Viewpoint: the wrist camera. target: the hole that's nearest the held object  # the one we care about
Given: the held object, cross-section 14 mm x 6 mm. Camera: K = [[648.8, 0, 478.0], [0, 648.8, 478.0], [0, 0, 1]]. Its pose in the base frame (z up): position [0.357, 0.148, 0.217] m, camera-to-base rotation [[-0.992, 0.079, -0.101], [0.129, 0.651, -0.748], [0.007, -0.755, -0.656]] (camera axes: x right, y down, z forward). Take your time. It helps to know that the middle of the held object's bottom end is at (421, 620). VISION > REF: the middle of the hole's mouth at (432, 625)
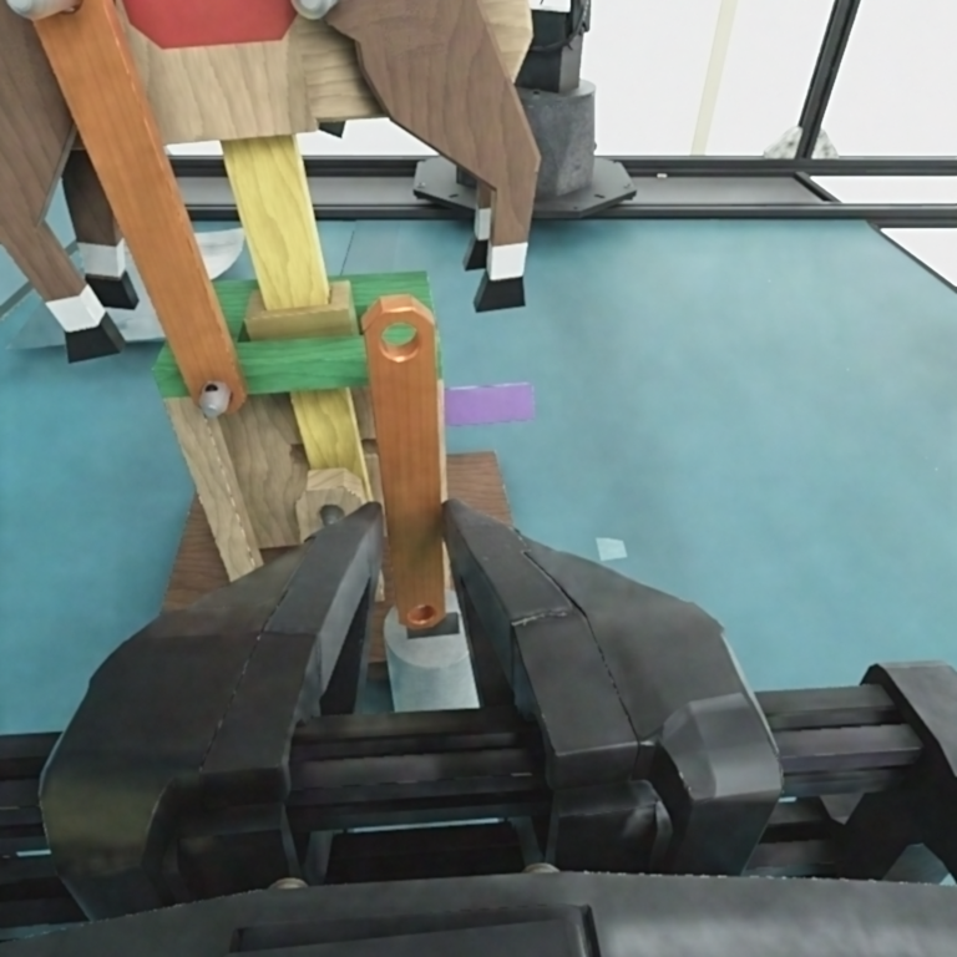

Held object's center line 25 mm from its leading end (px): (417, 566)
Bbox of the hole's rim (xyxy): [404, 611, 460, 639]
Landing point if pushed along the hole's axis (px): (422, 626)
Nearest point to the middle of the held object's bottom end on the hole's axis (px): (431, 618)
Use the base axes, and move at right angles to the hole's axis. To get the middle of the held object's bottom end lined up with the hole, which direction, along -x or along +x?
-x
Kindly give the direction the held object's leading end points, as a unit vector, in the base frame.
[0.00, -0.02, -1.00]
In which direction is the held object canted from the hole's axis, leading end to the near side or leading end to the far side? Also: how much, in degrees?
1° to the far side
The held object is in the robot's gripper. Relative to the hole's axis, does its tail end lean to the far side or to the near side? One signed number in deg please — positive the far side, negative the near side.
-1
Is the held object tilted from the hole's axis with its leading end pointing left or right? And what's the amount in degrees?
0°
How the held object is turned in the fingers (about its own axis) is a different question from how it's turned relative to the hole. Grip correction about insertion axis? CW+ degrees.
+7°
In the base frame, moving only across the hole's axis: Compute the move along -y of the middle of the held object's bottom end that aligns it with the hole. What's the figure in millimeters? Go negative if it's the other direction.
0.2
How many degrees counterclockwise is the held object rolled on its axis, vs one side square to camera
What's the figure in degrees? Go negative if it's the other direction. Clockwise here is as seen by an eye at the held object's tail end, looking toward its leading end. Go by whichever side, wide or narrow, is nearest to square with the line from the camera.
4
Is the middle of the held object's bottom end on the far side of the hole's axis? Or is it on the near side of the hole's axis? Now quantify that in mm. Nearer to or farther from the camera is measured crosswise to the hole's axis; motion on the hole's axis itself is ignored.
0.3 mm to the near side
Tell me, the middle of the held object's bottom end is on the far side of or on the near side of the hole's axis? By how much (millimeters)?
0.3 mm to the near side
